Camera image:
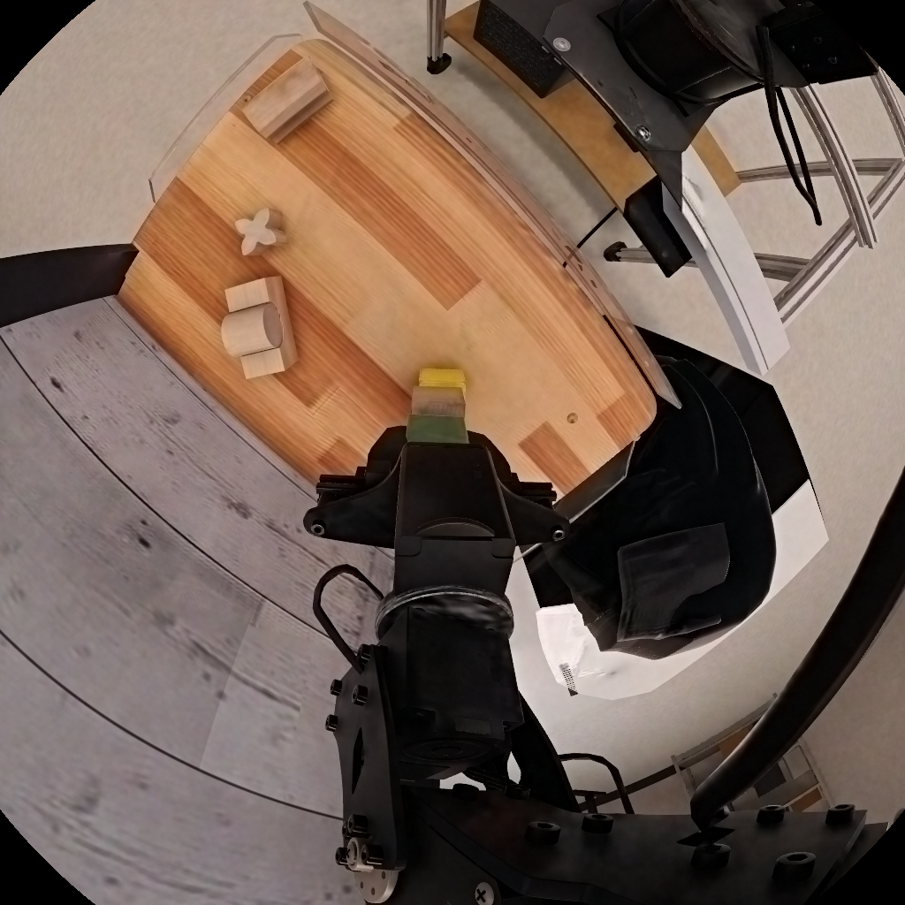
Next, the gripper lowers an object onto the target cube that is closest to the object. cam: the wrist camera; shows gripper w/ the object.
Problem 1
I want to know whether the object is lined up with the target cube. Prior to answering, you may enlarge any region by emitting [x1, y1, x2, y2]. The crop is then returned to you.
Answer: [370, 380, 490, 500]
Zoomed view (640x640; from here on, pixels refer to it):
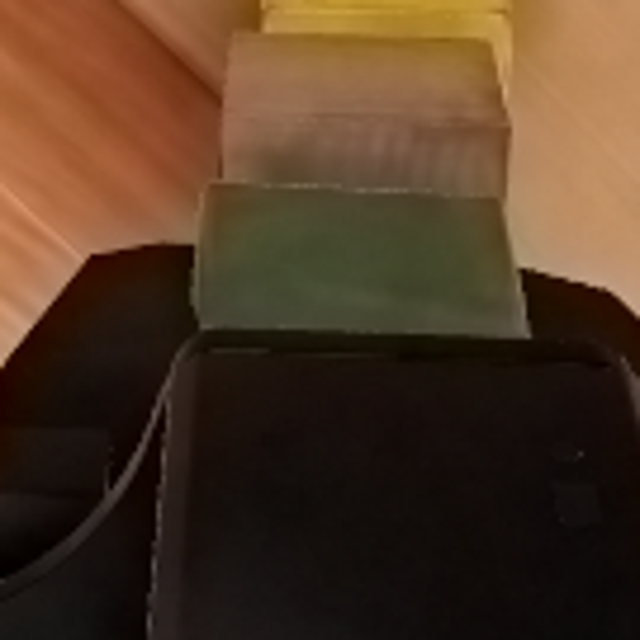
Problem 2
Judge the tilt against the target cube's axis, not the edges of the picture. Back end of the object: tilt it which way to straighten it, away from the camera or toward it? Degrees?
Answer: Toward the camera, 5°
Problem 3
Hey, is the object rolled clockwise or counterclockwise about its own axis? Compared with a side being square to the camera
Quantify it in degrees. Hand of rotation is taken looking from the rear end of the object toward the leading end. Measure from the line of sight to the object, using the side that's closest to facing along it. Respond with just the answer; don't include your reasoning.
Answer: Clockwise, 6 degrees
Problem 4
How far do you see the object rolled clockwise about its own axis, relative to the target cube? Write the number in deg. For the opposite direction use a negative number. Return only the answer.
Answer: 1
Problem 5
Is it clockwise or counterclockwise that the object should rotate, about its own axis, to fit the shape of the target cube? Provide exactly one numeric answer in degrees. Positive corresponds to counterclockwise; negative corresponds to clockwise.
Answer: 1
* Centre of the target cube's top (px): [360, 250]
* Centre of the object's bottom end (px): [343, 316]
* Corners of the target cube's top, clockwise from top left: [219, 115], [513, 125], [493, 378], [214, 370]
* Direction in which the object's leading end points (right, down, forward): [-0.06, -0.53, 0.85]
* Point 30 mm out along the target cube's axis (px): [365, 378]
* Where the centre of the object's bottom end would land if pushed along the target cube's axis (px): [342, 250]
